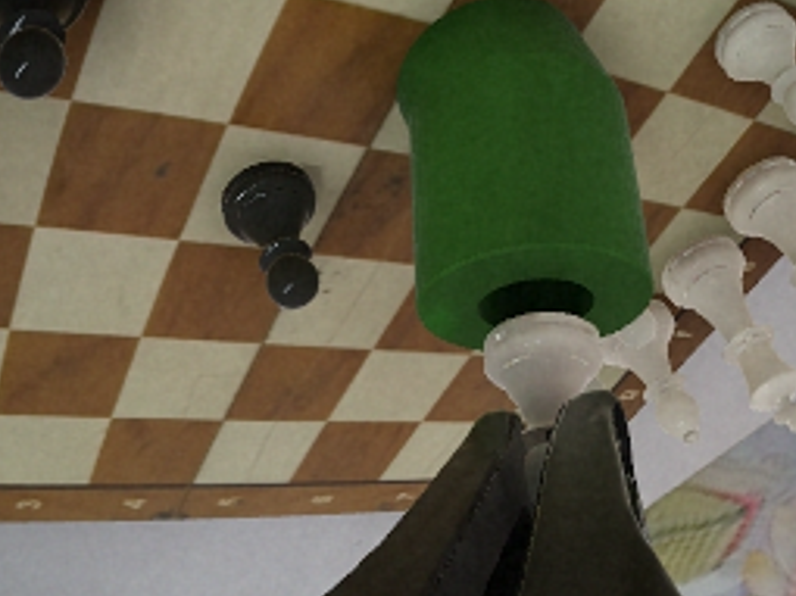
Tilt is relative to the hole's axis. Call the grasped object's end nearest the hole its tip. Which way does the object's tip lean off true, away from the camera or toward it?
Away
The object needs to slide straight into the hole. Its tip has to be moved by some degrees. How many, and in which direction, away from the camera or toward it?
6 degrees, toward the camera.
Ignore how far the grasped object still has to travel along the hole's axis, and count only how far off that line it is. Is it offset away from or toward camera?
Toward
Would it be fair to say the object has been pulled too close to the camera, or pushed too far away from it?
pulled
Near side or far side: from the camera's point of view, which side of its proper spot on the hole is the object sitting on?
Near side
